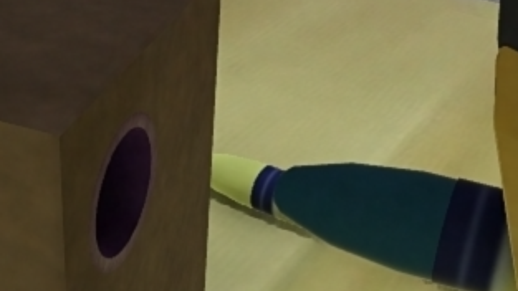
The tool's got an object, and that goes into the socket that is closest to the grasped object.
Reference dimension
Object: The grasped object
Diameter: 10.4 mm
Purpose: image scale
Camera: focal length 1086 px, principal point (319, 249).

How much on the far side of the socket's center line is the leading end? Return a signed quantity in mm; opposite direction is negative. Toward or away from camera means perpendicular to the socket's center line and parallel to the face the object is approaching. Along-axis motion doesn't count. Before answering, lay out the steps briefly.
Leading end at (278, 188), socket at (124, 193)
Gap along the axis ≈ 16.0 mm
Pushed straight in, it lands at (127, 150)
Its miss has a component of 7.6 px towards the camera
Scale that way ≈ 3.4 px/mm
Offset = 7.6 / 3.4 = 2.2 mm
So: -2.2
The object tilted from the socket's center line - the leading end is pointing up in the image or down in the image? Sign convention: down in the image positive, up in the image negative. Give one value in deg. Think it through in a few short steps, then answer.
Leading end at (278, 188)
20 mm back along its center line: (477, 238)
If it were straight, that would be at (478, 237)
The difference has a component of 1.5 px down in the image
At about 10.51 px/mm, that's 1.5 / 10.51 = 0.1 mm
Its rear end leans asin(0.1 / 20) = 0° that way
So: 0
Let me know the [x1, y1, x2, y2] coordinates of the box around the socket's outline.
[95, 126, 151, 258]
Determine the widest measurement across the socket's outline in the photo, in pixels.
135 px
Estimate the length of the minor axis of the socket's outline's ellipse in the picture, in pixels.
47 px
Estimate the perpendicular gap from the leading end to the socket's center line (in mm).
4.8 mm
